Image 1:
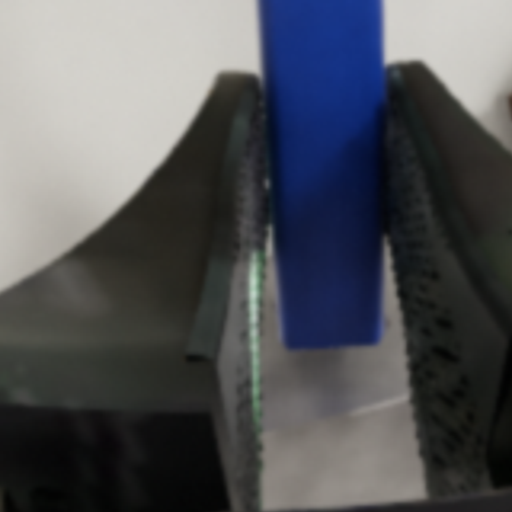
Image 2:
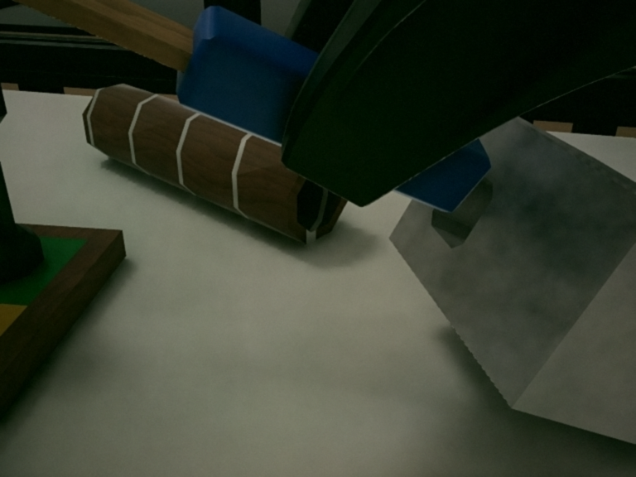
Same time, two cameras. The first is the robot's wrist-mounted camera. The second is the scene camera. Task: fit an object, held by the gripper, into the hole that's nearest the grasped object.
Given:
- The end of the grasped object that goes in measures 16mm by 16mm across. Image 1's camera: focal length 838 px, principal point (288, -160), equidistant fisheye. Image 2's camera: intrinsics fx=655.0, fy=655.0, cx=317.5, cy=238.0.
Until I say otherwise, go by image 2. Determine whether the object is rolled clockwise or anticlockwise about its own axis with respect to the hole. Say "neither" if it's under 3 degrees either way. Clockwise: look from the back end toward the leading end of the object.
Clockwise
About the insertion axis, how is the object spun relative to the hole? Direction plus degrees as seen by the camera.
CW 16°
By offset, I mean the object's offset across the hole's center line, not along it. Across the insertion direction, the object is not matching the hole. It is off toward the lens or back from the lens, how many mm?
Toward the lens, 4 mm.
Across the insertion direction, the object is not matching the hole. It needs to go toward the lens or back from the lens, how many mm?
Back from the lens, 4 mm.
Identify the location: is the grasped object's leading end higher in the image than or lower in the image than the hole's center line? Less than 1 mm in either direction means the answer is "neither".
Higher
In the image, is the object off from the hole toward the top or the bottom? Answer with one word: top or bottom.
top
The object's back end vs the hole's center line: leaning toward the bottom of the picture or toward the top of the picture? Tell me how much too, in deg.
Down, 1 degree
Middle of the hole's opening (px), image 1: (330, 314)
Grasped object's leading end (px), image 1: (330, 325)
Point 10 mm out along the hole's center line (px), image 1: (329, 271)
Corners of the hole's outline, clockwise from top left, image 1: (267, 295), (360, 274), (397, 333), (296, 359)
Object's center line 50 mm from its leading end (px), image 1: (320, 46)
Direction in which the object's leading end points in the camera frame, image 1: [0.05, 0.99, 0.16]
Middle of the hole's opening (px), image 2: (460, 205)
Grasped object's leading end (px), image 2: (466, 173)
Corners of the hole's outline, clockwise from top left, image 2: (464, 159), (499, 188), (456, 254), (426, 220)
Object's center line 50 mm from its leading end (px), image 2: (263, 84)
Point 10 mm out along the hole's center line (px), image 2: (426, 190)
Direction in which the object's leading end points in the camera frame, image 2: [0.86, 0.30, 0.41]
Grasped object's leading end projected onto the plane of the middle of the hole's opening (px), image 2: (483, 181)
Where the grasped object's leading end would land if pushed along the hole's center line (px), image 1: (330, 347)
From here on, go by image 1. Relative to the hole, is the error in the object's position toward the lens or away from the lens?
Toward the lens
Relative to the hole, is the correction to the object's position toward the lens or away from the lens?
Away from the lens
